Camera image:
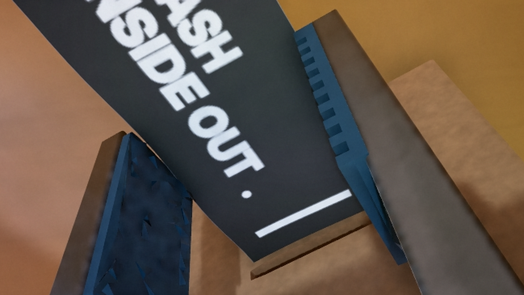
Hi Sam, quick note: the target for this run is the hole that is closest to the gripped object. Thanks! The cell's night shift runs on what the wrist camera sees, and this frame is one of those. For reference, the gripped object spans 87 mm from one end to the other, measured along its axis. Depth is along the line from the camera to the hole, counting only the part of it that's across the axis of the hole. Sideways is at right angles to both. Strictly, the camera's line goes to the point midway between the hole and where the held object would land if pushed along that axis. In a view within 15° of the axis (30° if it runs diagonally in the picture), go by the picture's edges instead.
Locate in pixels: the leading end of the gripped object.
[317, 232]
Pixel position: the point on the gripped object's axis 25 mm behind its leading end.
[272, 170]
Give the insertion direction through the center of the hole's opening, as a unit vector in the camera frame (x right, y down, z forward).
[0.49, 0.62, 0.62]
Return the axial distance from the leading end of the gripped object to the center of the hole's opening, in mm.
3.8
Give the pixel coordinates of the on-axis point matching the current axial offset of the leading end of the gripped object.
[312, 235]
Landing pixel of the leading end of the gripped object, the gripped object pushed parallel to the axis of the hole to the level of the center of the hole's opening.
[323, 239]
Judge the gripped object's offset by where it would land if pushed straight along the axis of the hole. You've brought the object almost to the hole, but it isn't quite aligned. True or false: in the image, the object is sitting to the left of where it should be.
False
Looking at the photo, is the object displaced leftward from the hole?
No
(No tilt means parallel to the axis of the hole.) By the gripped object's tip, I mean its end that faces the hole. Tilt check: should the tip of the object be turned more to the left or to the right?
right
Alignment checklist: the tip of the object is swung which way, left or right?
left
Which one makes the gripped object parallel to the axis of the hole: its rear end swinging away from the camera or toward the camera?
Toward
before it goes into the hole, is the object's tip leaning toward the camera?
yes
